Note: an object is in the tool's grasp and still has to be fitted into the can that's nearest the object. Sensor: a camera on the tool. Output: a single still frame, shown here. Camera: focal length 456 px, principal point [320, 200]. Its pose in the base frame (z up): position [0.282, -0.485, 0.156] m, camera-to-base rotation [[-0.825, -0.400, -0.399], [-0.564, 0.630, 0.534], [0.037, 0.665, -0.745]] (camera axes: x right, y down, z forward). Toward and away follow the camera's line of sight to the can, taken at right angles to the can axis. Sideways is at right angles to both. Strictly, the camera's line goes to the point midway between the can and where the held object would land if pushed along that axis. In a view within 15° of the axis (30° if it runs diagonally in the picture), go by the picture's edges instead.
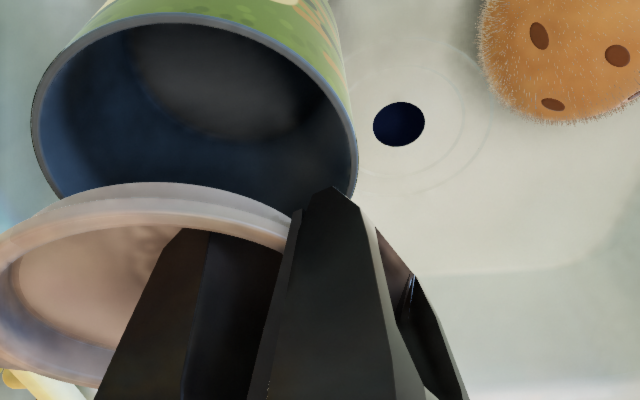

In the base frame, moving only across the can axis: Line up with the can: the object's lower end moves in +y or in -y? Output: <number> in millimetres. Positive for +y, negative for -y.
-15.4
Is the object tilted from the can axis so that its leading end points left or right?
left
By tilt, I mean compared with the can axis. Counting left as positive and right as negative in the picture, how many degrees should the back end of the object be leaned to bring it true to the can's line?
5°
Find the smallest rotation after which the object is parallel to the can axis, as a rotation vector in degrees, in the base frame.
[2, 6, 0]
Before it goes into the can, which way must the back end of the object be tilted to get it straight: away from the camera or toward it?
The back end must be tilted 4° toward the camera.
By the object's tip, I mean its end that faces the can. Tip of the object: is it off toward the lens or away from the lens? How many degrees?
Toward the lens, 4°
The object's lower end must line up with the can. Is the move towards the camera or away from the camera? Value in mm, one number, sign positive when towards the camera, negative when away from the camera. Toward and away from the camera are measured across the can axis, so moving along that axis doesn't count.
16.0
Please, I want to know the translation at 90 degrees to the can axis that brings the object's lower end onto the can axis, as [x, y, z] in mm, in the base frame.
[4.4, -15.4, 0.0]
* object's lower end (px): [176, 285]
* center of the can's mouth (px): [202, 172]
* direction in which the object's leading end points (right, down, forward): [-0.10, -0.73, 0.68]
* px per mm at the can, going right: 5.1
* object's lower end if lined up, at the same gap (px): [188, 230]
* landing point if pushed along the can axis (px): [191, 226]
